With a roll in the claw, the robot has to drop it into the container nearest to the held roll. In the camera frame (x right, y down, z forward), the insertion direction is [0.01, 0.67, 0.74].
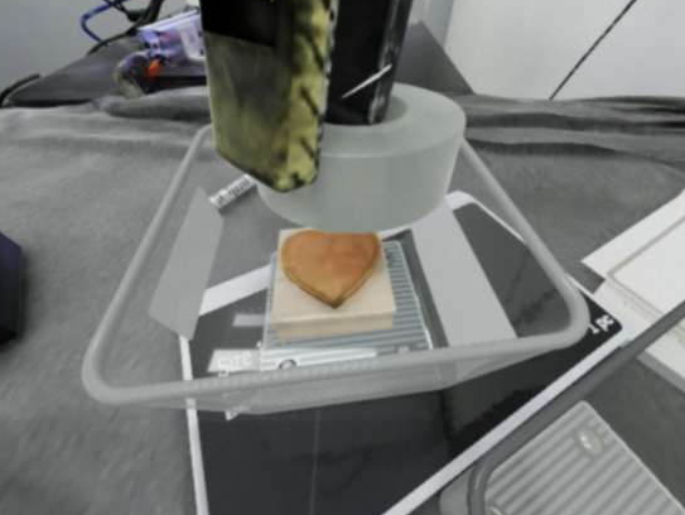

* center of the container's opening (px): x=334, y=190
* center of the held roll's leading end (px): x=352, y=172
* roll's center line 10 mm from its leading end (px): x=353, y=139
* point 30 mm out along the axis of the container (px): x=327, y=82
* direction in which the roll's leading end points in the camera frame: [-0.01, 0.76, 0.65]
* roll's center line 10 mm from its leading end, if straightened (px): x=352, y=142
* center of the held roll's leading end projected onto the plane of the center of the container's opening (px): x=352, y=183
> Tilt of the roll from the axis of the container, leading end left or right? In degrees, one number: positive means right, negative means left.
-1
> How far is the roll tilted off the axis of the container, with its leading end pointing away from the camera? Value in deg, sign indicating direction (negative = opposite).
-7
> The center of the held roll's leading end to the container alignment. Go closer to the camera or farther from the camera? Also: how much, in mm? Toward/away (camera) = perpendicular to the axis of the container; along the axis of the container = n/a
closer, 3.0 mm
